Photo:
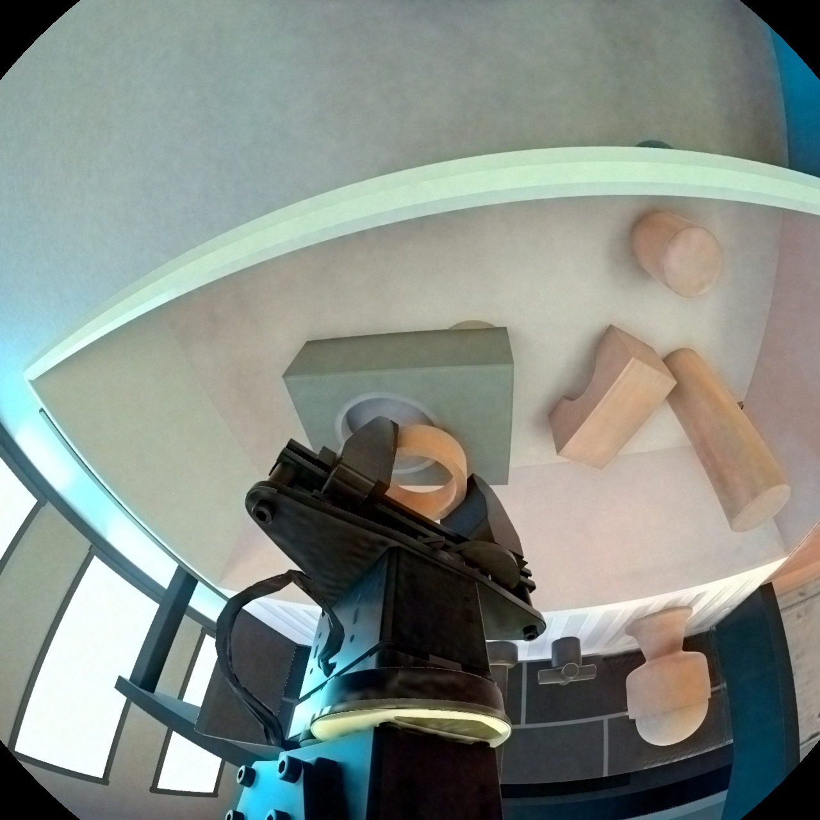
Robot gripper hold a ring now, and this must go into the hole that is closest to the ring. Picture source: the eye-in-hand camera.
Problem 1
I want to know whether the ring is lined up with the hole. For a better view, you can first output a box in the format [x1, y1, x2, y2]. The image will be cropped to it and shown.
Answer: [250, 320, 490, 560]
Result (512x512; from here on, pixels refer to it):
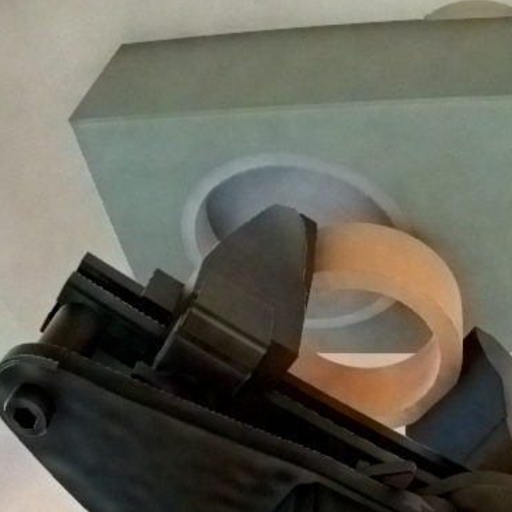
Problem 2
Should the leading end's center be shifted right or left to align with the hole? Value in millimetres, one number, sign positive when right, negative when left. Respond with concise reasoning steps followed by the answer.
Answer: Leading end at x=361, y=308, hole at x=296, y=249
Gap along the axis ≈ 11.6 mm
Pushed straight in, it lands at x=367, y=268
Its miss has a component of 73.5 px right
Scale that way ≈ 4.7 px/mm
Offset = 73.5 / 4.7 = 15.6 mm
Answer: -15.6
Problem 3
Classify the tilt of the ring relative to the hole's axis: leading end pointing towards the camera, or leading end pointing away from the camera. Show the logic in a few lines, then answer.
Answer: If it were straight, the ring would be seen about 49° from end-on
It's seen about 38° from end-on
Its back end leans 49 - 38 = 11° towards the camera, so its leading end points away from the camera
Answer: away
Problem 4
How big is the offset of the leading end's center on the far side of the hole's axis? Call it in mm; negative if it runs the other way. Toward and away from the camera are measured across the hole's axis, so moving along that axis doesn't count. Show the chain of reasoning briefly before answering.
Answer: Leading end at x=361, y=308, hole at x=296, y=249
Gap along the axis ≈ 11.6 mm
Pushed straight in, it lands at x=367, y=268
Its miss has a component of 4.4 px away from the camera
Scale that way ≈ 3.31 px/mm
Offset = 4.4 / 3.31 = 1.3 mm
Answer: 1.3
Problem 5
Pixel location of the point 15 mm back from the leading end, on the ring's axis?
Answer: x=353, y=356
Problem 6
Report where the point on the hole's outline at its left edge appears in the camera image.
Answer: x=194, y=228
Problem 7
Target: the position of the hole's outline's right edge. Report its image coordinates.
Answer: x=399, y=269
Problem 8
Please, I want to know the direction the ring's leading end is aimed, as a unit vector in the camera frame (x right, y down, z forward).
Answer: [0.11, -0.48, 0.87]
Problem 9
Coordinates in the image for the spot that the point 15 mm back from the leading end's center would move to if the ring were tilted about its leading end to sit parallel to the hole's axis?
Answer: x=352, y=366
